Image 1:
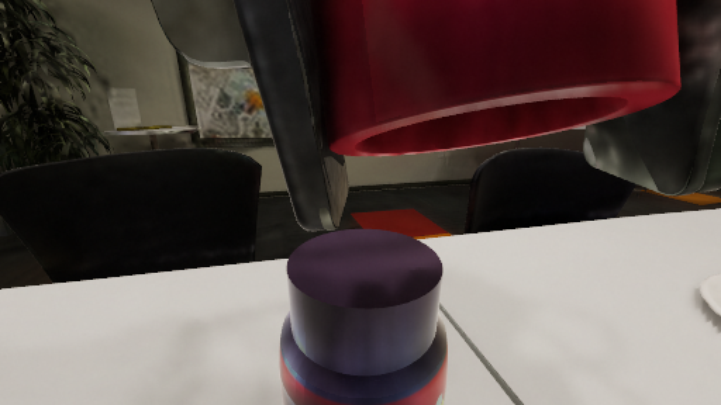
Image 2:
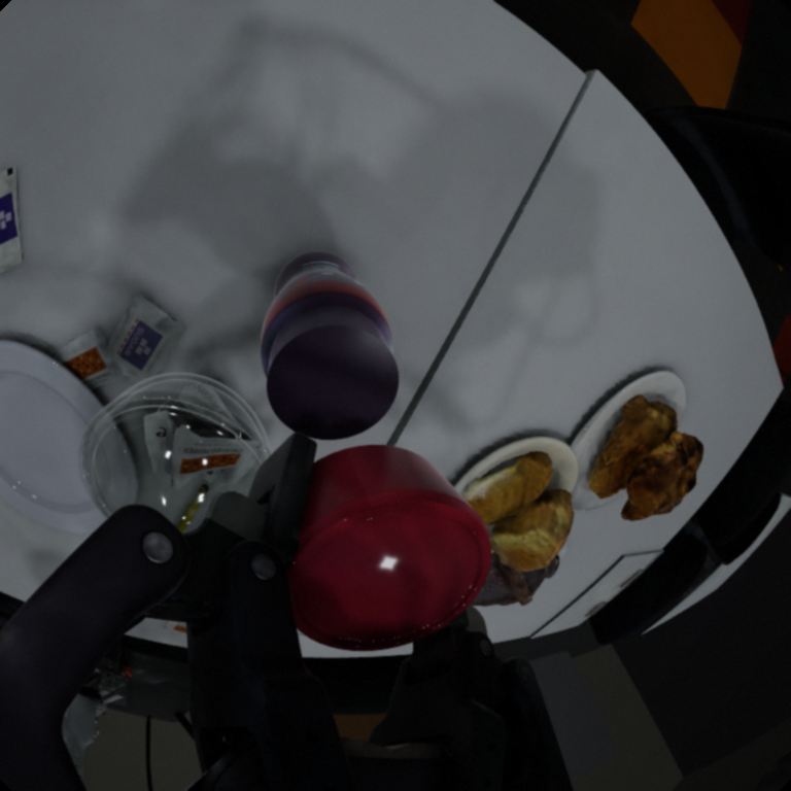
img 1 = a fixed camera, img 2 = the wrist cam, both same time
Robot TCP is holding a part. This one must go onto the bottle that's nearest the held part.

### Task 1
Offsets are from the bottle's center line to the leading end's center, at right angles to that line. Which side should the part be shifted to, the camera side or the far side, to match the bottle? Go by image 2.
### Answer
The camera side, 25.3 mm.
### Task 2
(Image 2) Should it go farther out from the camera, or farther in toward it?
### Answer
Farther in toward the camera, 25.3 mm.
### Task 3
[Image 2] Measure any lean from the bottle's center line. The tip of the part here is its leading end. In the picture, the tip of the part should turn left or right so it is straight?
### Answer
right
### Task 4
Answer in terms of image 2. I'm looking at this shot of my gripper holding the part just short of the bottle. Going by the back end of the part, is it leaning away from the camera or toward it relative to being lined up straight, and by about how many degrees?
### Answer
Toward the camera, 15.2°
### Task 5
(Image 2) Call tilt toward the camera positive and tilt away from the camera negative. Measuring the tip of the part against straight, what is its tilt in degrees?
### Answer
-15.2°
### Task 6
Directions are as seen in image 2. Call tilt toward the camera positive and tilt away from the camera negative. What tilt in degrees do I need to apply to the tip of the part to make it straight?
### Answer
+15.2°
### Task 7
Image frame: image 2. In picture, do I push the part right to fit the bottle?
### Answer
No
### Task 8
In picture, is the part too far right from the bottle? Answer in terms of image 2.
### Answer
Yes
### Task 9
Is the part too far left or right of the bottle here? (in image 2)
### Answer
right
